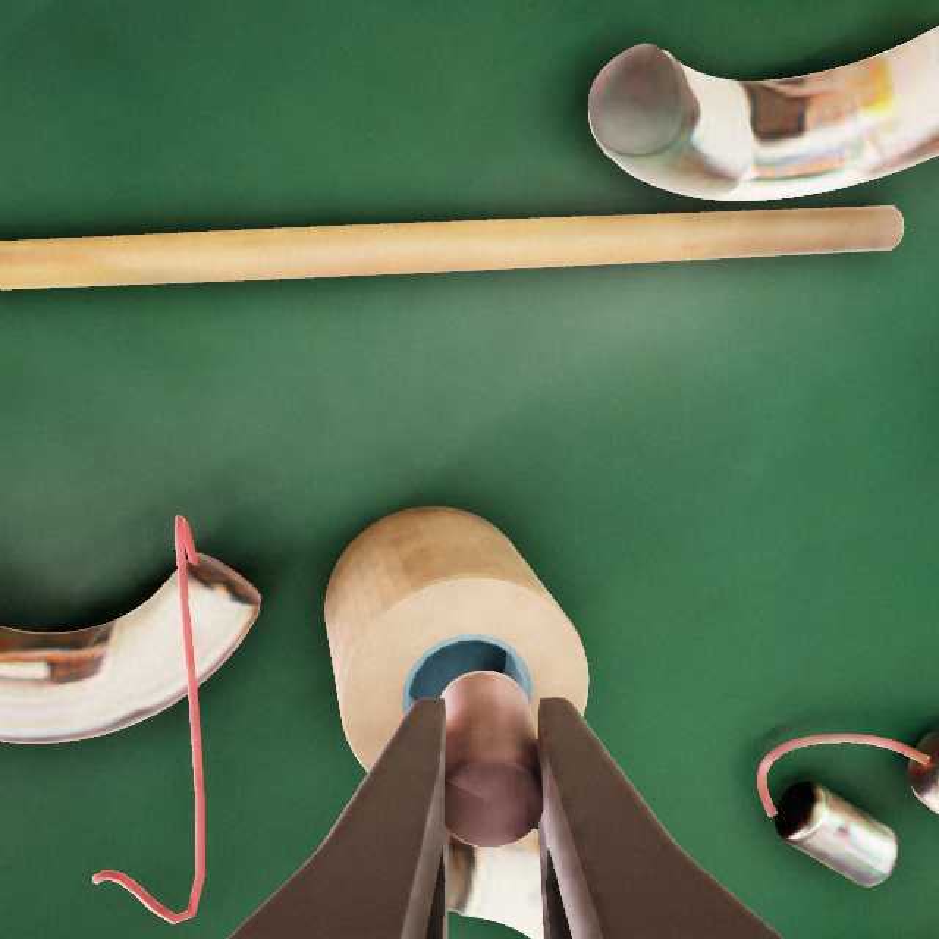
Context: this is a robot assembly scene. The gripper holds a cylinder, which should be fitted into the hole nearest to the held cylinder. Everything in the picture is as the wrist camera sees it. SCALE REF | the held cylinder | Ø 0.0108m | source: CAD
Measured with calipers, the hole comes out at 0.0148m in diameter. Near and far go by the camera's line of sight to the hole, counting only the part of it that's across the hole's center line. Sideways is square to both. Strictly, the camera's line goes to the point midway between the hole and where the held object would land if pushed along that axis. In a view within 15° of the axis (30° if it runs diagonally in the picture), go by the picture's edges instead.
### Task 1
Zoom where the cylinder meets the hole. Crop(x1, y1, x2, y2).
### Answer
crop(340, 550, 640, 850)
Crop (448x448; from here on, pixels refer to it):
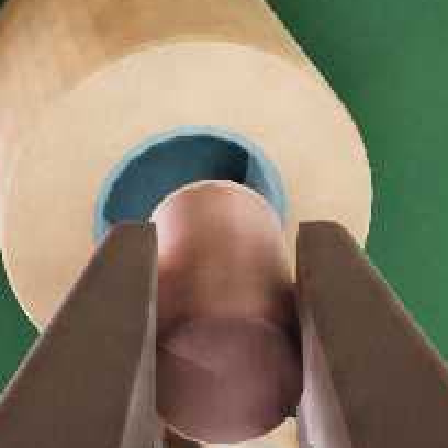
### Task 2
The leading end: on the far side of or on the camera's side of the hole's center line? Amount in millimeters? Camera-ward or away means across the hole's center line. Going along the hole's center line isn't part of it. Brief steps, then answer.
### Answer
Leading end at (213, 239), hole at (190, 218)
Gap along the axis ≈ 10.5 mm
Pushed straight in, it lands at (188, 183)
Its miss has a component of 32.9 px towards the camera
Scale that way ≈ 10.95 px/mm
Offset = 32.9 / 10.95 = 3.0 mm
=> 3.0 mm to the camera's side
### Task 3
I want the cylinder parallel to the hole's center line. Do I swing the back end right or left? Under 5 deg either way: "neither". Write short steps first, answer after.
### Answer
Leading end at (213, 239)
10 mm back along its center line: (219, 307)
If it were straight, that would be at (241, 302)
The difference has a component of 22.6 px left
At about 14.22 px/mm, that's 22.6 / 14.22 = 1.6 mm
Its back end leans asin(1.6 / 10) = 9° that way, so its leading end points right
=> right
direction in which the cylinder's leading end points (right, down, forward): [-0.03, -0.27, 0.96]
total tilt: 9 deg
